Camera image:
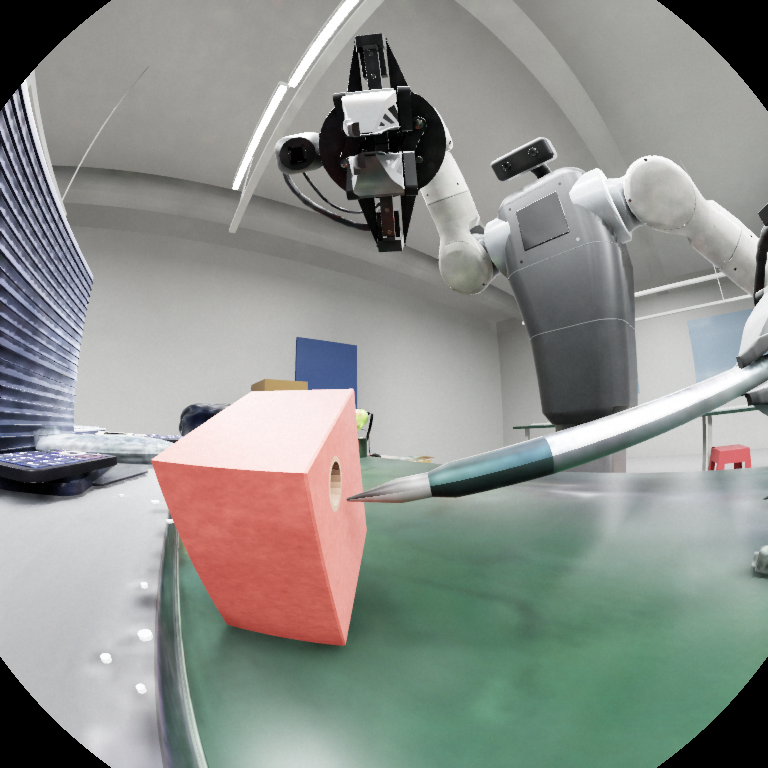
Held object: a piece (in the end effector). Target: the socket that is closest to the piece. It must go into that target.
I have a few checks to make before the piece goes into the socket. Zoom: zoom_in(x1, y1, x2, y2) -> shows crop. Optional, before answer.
zoom_in(270, 420, 460, 610)
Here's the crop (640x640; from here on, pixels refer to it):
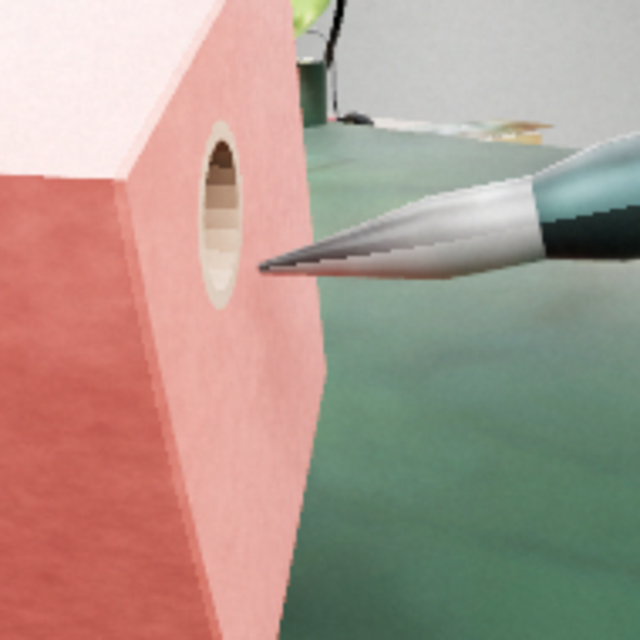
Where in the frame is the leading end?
[259, 268]
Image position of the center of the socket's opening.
[222, 214]
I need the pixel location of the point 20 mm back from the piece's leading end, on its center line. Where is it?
[507, 224]
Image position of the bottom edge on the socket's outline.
[221, 290]
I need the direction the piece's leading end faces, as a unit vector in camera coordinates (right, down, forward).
[-0.97, 0.22, 0.11]
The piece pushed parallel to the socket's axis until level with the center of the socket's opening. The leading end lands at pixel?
[245, 268]
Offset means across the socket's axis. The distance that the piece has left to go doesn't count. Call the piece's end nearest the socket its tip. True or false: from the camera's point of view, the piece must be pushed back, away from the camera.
False
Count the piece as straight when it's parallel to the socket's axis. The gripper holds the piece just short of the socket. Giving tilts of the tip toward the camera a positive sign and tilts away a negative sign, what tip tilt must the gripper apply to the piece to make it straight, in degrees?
+5.3°
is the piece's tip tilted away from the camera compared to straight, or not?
yes
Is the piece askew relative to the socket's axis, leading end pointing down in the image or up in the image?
down
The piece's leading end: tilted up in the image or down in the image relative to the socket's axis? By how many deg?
down, 9.9°
